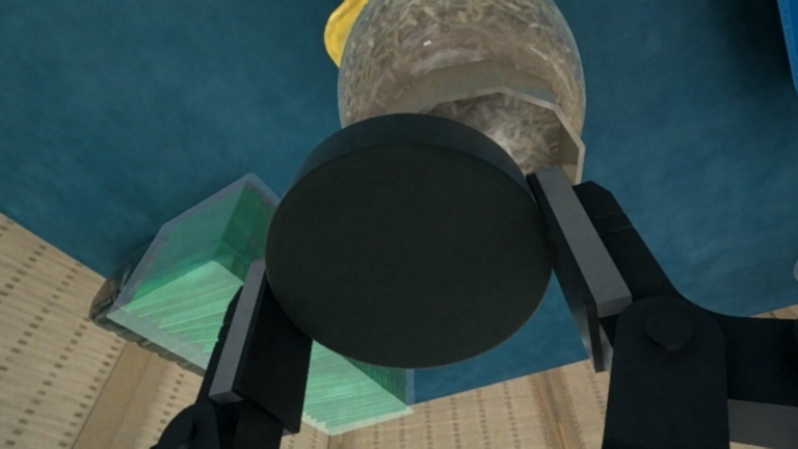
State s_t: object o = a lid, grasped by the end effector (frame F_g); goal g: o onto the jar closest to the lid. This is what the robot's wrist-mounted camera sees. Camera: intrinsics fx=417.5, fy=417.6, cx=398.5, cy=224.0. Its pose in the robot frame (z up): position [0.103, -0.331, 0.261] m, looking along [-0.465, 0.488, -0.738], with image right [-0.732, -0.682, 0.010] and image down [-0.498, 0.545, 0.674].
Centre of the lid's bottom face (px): (408, 230)
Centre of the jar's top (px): (476, 187)
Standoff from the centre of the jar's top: 10.9 mm
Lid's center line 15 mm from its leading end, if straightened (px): (409, 274)
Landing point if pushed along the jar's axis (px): (407, 203)
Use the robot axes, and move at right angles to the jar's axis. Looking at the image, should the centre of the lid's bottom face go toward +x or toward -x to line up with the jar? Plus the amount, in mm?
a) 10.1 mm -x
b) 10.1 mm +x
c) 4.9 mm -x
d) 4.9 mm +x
a
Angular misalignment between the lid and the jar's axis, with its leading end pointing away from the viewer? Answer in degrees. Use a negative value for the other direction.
9
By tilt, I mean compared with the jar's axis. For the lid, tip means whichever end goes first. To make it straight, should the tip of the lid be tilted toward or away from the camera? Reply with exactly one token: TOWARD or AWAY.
TOWARD
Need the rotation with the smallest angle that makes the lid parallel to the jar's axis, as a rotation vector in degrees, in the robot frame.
[-5, -8, 0]
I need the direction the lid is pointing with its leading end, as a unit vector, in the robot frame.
[-0.13, 0.08, -0.99]
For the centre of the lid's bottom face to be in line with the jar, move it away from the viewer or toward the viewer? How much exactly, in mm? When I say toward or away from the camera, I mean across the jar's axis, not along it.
Toward, 1.9 mm
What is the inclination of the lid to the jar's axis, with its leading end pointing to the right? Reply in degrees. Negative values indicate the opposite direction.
1
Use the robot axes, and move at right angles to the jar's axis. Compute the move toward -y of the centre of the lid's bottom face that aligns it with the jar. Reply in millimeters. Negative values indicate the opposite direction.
16.6
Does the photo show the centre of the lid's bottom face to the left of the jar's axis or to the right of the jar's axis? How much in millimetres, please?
Left, 19.3 mm
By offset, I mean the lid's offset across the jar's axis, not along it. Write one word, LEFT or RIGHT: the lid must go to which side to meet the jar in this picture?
RIGHT
